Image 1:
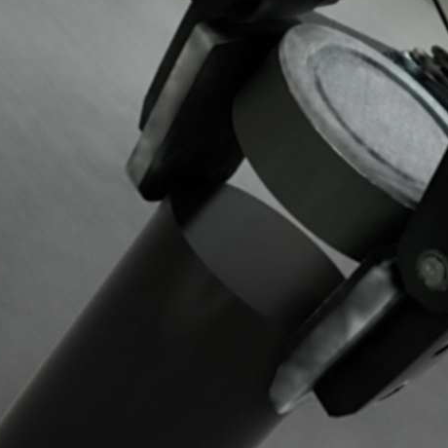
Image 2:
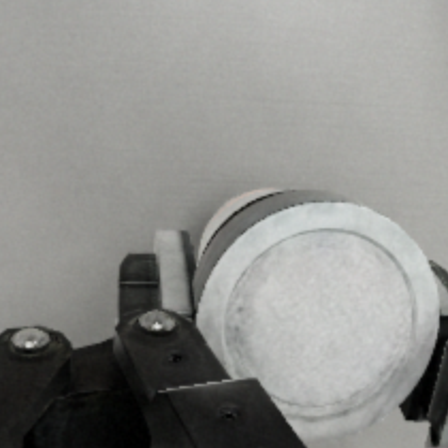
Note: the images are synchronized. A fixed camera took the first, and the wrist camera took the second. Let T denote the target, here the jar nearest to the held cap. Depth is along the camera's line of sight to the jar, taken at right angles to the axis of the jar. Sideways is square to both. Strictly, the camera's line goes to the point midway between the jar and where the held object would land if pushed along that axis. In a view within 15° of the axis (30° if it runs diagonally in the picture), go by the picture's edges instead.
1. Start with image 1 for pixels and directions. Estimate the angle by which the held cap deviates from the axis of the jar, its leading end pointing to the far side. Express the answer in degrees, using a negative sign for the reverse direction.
10.4

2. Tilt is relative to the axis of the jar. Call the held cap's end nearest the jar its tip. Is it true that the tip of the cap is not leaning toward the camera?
Yes

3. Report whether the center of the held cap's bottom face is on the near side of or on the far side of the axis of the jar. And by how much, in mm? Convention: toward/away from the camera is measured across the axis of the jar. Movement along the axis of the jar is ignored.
0.5 mm to the far side
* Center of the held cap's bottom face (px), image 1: (337, 173)
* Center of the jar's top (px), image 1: (271, 256)
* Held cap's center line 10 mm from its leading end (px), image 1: (379, 129)
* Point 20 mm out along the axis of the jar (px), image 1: (347, 165)
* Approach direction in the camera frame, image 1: [-0.57, 0.71, 0.41]
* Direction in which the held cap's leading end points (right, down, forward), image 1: [-0.54, 0.62, 0.57]
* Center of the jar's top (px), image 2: (297, 294)
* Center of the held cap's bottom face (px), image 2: (304, 305)
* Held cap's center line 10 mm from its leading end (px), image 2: (318, 323)
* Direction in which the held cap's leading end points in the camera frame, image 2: [0.02, -0.17, 0.98]
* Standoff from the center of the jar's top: 17.9 mm
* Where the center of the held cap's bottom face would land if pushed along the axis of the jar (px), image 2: (294, 292)
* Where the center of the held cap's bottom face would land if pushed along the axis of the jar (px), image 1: (270, 254)

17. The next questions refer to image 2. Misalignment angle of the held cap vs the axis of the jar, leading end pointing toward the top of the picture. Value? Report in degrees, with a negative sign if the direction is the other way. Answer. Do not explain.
8.4
